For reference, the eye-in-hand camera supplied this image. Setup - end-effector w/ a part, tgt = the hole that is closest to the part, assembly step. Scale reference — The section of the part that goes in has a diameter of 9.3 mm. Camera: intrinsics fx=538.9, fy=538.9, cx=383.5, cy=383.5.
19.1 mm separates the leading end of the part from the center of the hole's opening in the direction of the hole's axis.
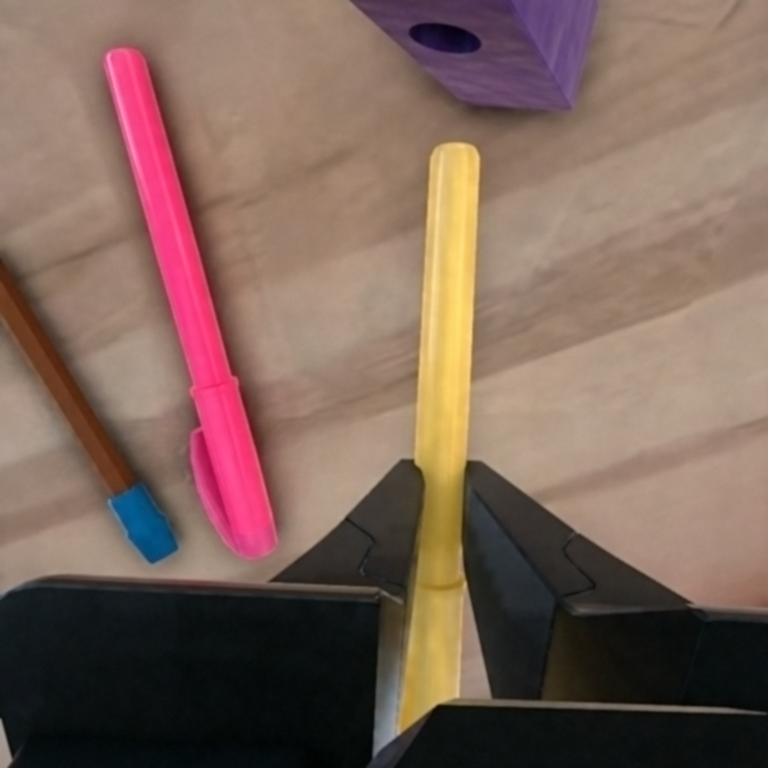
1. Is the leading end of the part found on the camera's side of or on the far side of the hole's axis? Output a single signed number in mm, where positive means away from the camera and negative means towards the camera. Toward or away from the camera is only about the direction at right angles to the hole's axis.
-4
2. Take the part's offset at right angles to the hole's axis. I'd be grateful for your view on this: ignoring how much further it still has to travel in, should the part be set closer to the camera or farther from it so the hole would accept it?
farther
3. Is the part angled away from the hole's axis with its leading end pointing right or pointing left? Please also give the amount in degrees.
left, 9°
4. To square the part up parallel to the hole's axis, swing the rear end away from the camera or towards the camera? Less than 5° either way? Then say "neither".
away
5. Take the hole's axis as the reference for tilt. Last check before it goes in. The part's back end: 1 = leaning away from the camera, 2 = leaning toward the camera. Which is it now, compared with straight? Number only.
2
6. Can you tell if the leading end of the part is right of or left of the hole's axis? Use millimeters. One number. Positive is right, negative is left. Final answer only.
+6
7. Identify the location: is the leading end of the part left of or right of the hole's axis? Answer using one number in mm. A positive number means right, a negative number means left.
+6
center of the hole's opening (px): (444, 39)
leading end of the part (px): (455, 150)
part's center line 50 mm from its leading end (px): (442, 415)
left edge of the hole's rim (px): (408, 32)
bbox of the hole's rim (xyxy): [408, 22, 481, 53]
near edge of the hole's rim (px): (446, 24)
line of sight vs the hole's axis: 72°
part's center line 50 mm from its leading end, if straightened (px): (403, 402)
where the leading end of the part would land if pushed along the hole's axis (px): (478, 36)
